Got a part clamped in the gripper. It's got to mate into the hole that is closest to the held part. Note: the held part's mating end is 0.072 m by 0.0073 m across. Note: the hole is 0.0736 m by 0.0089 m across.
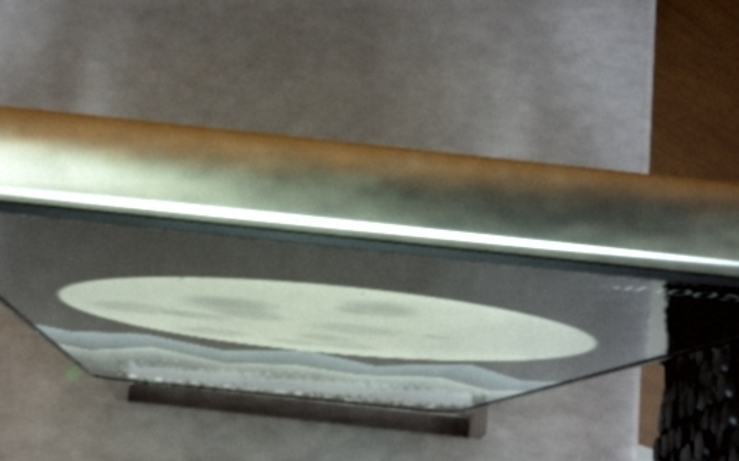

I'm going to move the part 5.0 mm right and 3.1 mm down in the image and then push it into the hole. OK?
No. Swing the part's rear end 3° left and 8° up in the image, pivoting on its leading end. Then make that move, and slide it straight in.
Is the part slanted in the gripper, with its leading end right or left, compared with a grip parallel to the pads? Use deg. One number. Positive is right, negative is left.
-1
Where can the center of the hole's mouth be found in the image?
(299, 397)
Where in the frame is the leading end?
(274, 377)
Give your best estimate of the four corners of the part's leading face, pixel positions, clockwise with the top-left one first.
(108, 341), (442, 375), (438, 413), (104, 379)
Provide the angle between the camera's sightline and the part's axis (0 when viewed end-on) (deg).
5
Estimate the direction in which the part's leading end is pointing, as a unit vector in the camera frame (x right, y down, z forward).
[-0.04, 0.10, 0.99]
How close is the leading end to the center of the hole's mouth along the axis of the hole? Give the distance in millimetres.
Unclear from nearly end-on: roughly 0 to 24 mm. A side view would help.
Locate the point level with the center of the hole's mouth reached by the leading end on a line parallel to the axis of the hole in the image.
(273, 382)
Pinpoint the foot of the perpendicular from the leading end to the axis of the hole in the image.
(300, 393)
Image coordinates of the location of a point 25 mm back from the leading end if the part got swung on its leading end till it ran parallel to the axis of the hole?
(274, 346)
